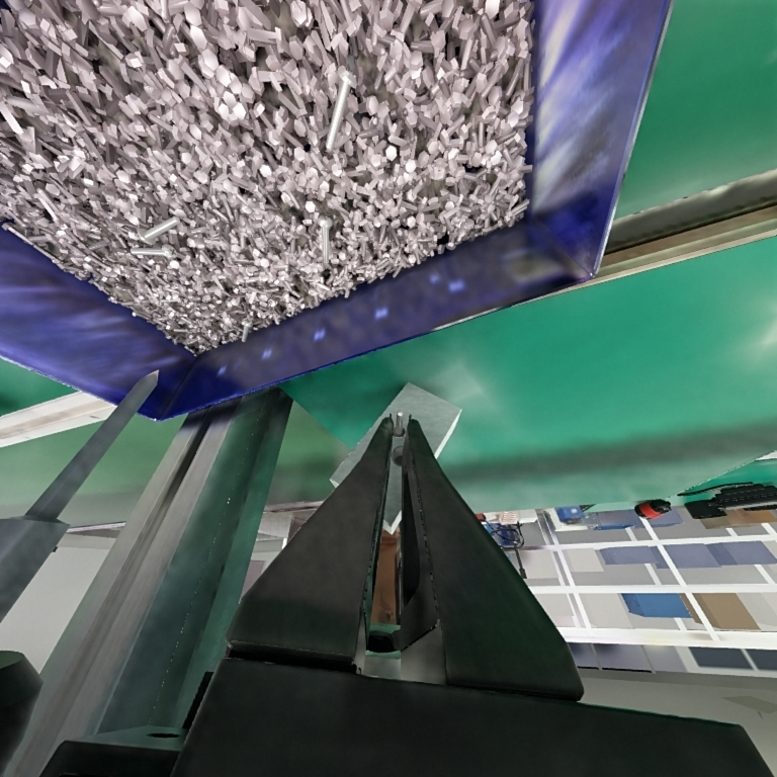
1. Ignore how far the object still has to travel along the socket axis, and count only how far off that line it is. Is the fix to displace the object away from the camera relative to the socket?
No

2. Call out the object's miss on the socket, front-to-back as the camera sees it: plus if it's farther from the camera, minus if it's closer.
+1.9 mm

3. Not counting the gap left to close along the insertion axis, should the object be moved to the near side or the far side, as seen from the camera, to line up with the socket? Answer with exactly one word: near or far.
near

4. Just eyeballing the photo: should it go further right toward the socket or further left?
It should go further right.

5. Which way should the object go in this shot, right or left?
It should go right.
